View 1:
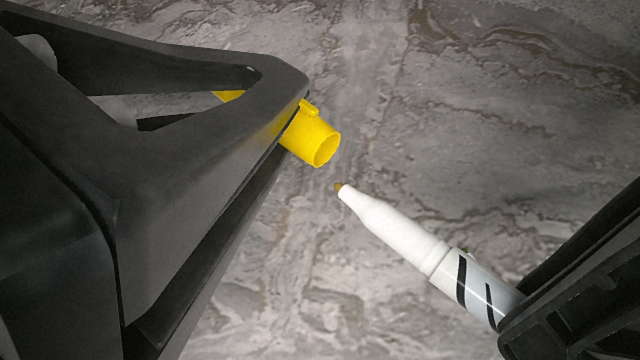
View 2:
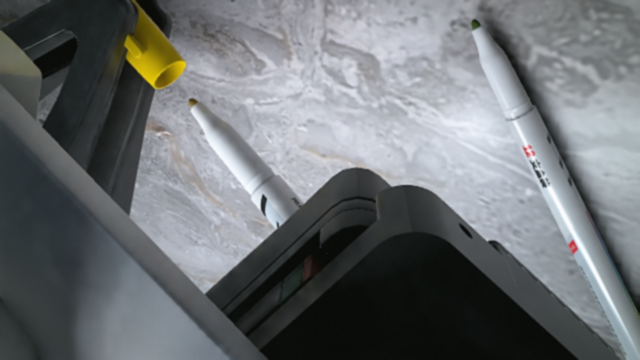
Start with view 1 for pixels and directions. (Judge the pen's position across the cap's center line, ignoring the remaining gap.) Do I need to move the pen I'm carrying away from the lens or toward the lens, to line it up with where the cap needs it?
I need to move it toward the lens.
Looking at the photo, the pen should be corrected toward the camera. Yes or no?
Yes
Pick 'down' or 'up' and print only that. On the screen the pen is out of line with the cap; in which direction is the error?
down
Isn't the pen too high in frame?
No
